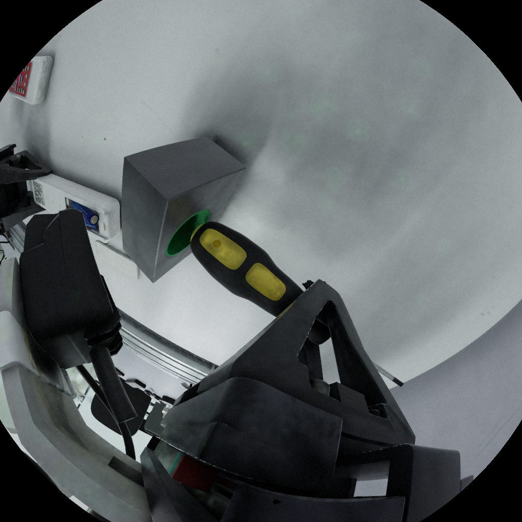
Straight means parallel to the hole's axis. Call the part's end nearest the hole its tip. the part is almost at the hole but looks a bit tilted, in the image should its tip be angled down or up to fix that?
its tip should be angled up.
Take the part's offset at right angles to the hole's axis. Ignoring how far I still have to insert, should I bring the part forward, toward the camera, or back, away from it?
I should bring it forward.
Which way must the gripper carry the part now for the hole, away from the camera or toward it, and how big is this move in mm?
Toward the camera, 5 mm.
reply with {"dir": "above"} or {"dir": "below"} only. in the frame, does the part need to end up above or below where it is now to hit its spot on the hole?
{"dir": "below"}
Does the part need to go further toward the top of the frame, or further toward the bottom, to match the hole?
Further toward the bottom
